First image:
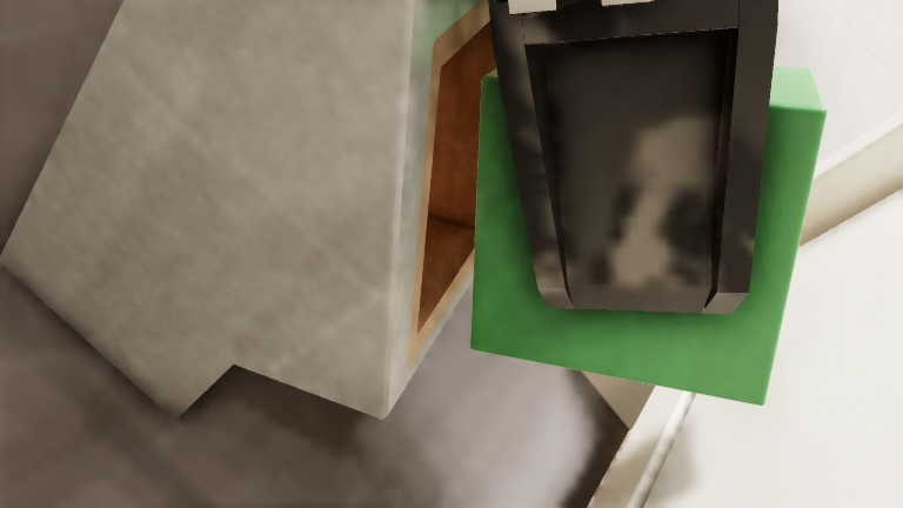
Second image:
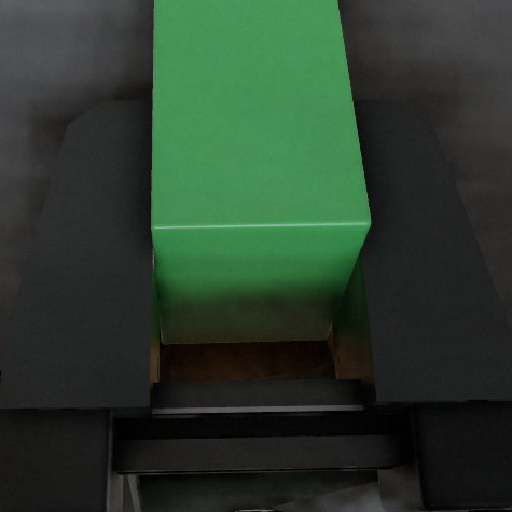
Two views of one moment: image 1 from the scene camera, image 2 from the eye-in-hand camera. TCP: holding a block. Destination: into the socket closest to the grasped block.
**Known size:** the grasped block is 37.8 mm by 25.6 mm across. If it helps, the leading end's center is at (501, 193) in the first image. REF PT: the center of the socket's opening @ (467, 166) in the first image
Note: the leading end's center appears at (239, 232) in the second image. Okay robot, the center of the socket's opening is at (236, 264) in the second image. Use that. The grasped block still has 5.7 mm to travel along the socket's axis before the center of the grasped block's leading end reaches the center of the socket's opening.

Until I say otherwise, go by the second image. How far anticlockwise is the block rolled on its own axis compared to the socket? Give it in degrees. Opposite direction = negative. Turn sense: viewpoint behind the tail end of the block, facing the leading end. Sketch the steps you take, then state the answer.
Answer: Across its leading end, its midline runs from (162, 234) to (315, 231)
Matched to the socket, that would run from (163, 247) to (312, 218)
So it's rolled about 11° clockwise
Final answer: -11
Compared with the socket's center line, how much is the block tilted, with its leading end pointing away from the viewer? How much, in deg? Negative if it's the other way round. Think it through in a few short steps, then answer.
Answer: If it were straight, the block would be seen about 35° from end-on
It's seen about 27° from end-on
Its tail end leans 35 - 27 = 8° toward the viewer, so its leading end points away from the viewer
Final answer: 8
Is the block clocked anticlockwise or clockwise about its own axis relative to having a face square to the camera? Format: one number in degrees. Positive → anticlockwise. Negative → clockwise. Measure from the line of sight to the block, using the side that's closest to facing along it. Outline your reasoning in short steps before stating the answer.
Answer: Across its leading end, its midline runs from (162, 234) to (315, 231)
Square to the camera, that would run from (162, 224) to (315, 240)
So it's rolled about 8° anticlockwise
Final answer: 8
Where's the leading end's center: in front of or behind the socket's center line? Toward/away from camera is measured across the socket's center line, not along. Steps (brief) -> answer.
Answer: The second image: leading end at (239, 232), socket at (236, 264)
The first image: leading end at (501, 193), socket at (467, 166)
Let g be the gap along the axis, d the offset away from the second image's camera, and s the offset to the right in the second image
s ≈ -0.1 mm
In the second image it looks 5.2 mm out along the axis: 0.55 g + 0.84 d = 5.2
In the first image it looks 5.7 mm out along the axis: 0.97 g + 0.06 d - 0.25 s = 5.7
Solving: g = 5.7 mm, d = 2.5 mm
Final answer: Behind
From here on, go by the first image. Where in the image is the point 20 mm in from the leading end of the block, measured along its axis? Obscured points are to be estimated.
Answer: (643, 212)
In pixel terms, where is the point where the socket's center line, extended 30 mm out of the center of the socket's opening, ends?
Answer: (674, 224)
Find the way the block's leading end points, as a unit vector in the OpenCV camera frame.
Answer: [-0.95, -0.15, 0.29]
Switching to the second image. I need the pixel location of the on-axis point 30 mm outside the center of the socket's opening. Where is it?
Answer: (247, 147)
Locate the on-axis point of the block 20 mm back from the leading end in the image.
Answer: (245, 170)
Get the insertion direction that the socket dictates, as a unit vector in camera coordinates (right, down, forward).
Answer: [-0.05, 0.67, 0.74]
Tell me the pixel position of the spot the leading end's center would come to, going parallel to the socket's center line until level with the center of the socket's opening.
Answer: (237, 252)
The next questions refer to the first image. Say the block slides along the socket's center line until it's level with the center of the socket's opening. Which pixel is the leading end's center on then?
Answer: (463, 182)
